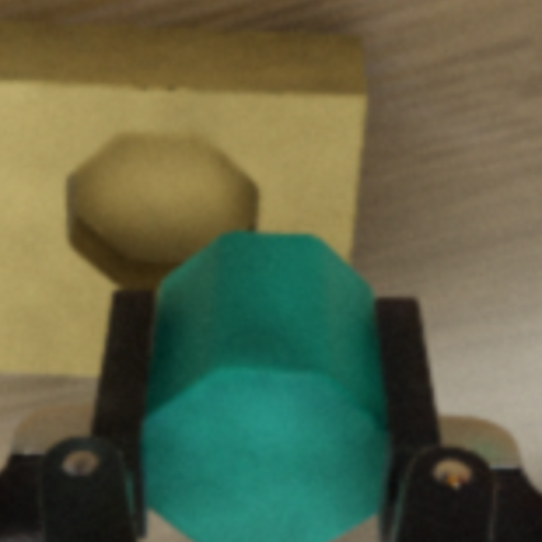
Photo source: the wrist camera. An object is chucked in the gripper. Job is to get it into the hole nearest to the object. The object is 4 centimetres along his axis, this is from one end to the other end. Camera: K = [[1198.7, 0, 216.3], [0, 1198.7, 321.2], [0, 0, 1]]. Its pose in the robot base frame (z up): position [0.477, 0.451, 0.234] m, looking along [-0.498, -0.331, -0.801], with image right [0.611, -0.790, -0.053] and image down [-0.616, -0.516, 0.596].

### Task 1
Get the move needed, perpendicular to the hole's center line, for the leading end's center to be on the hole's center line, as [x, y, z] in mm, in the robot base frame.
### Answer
[-12.8, 17.2, 0.0]

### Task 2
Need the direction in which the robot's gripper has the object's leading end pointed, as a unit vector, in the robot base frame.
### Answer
[-0.05, -0.02, -1.00]

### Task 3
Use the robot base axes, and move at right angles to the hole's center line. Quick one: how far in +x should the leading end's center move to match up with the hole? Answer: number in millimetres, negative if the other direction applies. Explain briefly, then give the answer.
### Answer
Move right ≈ -21.4 mm, along [0.54, -0.84, 0.00]
Move away from the camera ≈ 1.6 mm, along [-0.84, -0.54, 0.00]
x: -21.4 × 0.54 + 1.6 × -0.84 = -12.9 mm
Answer: -12.9

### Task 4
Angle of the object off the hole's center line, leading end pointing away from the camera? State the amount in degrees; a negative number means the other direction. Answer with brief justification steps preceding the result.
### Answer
If it were straight, the object would be seen about 37° from end-on
It's seen about 34° from end-on
Its rear end leans 37 - 34 = 3° toward the camera, so its leading end points away from the camera
Answer: 3

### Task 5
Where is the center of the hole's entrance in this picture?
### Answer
(161, 216)

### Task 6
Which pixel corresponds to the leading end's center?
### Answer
(264, 321)

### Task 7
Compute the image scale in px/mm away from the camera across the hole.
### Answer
4.2

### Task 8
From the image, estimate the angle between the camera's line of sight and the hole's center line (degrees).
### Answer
32 degrees

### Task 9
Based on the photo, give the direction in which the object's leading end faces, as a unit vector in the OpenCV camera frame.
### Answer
[0.04, -0.56, 0.83]

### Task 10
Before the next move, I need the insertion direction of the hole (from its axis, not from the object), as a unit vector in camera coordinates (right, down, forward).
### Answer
[0.05, -0.60, 0.80]

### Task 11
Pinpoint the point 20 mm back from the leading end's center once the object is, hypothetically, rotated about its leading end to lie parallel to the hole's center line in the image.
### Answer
(262, 393)

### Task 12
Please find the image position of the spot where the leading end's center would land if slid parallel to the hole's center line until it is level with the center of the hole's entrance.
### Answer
(268, 221)
